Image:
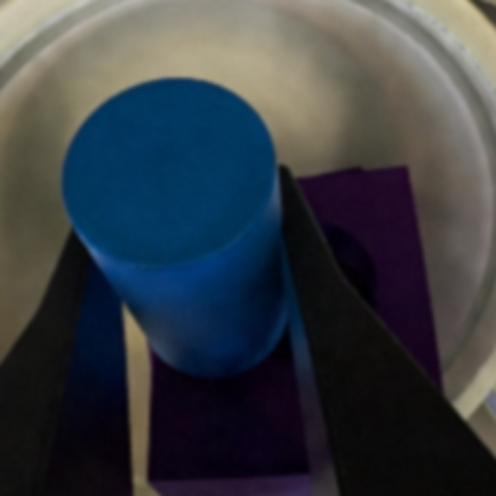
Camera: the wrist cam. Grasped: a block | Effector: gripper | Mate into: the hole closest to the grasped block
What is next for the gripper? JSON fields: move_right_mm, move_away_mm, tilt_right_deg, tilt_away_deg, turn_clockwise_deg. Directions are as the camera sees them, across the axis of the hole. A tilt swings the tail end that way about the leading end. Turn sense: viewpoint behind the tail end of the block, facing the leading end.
{"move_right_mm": 17.7, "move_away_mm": 1.6, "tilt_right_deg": -1, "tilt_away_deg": 7, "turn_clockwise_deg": 0}
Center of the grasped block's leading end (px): [214, 307]
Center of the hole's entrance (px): [300, 286]
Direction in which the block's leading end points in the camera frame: [0.21, 0.49, 0.84]
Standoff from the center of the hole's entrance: 0.0034 m
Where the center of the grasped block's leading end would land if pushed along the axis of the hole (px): [217, 314]
